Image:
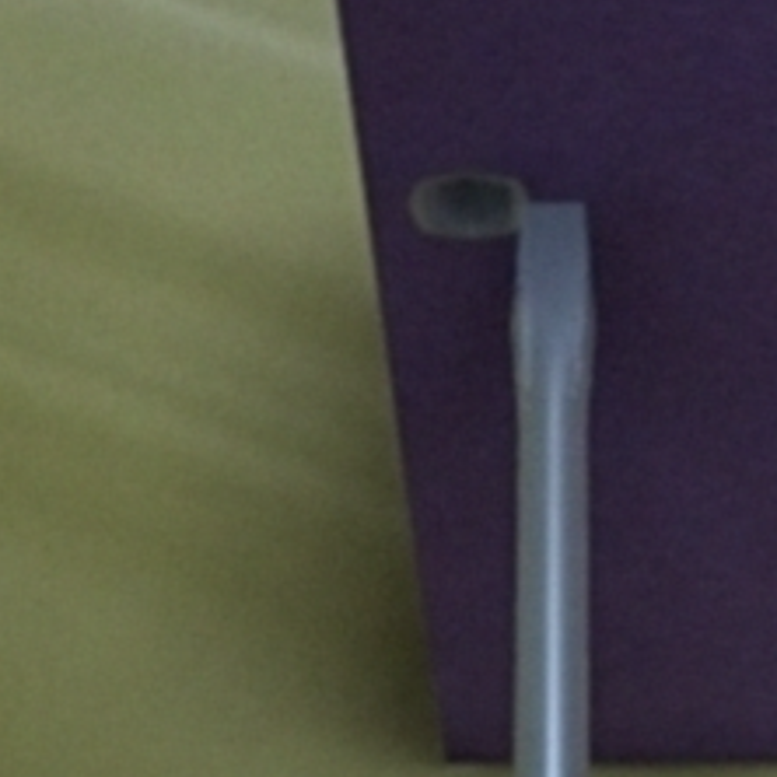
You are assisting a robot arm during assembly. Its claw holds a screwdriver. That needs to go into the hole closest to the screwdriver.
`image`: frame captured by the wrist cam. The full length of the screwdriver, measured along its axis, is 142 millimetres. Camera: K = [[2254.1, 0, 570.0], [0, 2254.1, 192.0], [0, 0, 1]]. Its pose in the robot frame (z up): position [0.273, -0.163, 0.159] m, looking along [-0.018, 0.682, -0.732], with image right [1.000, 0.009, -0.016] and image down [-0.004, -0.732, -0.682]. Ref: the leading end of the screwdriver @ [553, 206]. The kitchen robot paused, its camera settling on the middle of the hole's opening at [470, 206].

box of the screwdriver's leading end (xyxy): [520, 200, 586, 212]
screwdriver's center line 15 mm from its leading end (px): [552, 442]
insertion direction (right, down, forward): [0.01, -0.73, 0.68]
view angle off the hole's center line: 47°
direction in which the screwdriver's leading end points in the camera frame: [0.00, -0.80, 0.60]
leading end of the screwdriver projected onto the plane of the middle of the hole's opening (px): [554, 175]
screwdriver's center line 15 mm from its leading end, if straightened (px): [549, 424]

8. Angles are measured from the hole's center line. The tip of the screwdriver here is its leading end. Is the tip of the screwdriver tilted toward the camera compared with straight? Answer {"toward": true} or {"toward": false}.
{"toward": true}

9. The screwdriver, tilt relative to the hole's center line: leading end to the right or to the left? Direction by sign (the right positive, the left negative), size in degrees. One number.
-1

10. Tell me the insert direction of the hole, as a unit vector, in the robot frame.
[0.00, 1.00, 0.00]

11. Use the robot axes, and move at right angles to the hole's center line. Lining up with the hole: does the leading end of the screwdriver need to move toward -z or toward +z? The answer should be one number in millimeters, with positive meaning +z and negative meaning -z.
-2.5

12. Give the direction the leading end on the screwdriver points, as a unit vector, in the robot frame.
[-0.01, 0.99, 0.11]

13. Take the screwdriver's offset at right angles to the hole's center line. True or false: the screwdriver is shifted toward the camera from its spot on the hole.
True

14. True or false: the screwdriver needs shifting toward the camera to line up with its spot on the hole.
False
